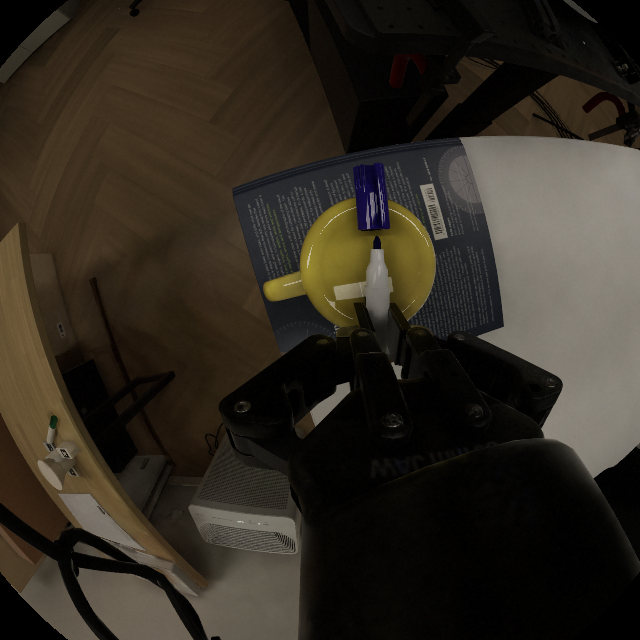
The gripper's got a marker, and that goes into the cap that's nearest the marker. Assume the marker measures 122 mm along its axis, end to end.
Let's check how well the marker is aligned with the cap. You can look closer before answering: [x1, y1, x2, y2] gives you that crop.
[320, 190, 420, 290]
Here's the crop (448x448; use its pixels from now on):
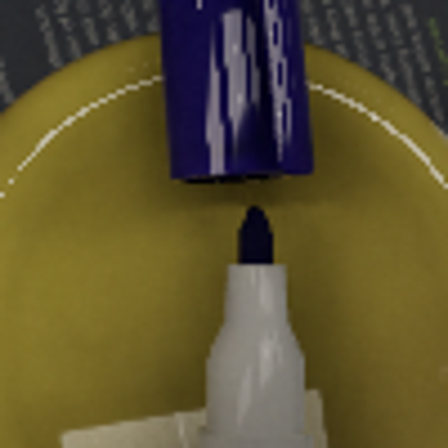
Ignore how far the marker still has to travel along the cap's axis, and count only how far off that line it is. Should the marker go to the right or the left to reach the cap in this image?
The left
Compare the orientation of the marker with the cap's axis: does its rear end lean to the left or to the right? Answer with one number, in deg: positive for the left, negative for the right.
+3.2
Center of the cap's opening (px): (231, 179)
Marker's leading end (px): (255, 205)
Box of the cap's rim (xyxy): [179, 175, 282, 183]
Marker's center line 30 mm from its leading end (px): (255, 442)
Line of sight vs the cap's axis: 86.3°
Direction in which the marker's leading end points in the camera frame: [-0.02, -0.97, -0.25]
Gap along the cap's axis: 0.0037 m
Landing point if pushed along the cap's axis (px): (253, 176)
